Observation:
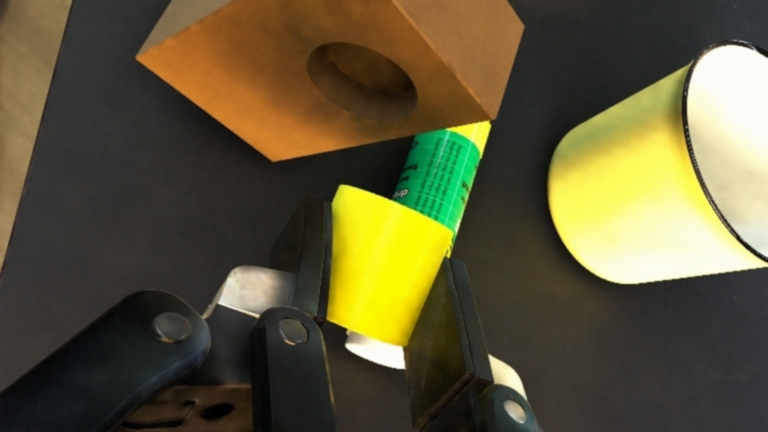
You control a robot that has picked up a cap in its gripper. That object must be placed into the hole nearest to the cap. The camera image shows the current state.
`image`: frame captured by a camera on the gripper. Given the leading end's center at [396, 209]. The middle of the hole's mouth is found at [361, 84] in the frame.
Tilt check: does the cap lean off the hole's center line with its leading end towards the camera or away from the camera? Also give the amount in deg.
18° towards
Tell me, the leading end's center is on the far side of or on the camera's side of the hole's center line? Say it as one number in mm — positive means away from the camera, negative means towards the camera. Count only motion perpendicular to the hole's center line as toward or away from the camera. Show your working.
Leading end at [396, 209], hole at [361, 84]
Gap along the axis ≈ 35.6 mm
Pushed straight in, it lands at [438, 95]
Its miss has a component of 19.7 px towards the camera
Scale that way ≈ 2.12 px/mm
Offset = 19.7 / 2.12 = 9.3 mm
Answer: -9.3
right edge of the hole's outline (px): [415, 107]
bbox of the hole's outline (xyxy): [306, 42, 417, 121]
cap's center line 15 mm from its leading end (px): [372, 266]
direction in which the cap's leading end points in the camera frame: [0.39, -0.92, 0.08]
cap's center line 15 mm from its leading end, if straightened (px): [376, 265]
